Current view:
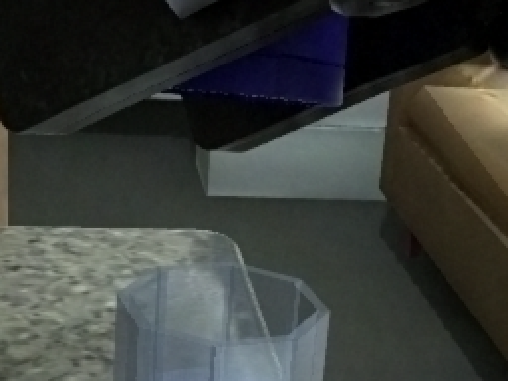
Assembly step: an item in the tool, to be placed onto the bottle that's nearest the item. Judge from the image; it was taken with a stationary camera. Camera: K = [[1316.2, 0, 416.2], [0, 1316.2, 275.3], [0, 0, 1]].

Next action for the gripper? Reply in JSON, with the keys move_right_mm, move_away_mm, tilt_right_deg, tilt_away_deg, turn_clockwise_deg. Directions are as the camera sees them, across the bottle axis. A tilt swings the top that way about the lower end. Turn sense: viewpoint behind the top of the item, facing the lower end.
{"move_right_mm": 3.4, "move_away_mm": -3.9, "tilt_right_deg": 0, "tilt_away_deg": -17, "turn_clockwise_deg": 0}
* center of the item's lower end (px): [208, 94]
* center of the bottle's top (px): [225, 301]
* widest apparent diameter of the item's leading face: 274 px
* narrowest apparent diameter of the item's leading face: 6 px
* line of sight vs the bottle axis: 66 deg
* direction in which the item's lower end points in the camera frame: [-0.09, 0.99, 0.10]
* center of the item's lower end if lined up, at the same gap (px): [239, 107]
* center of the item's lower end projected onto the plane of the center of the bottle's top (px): [196, 285]
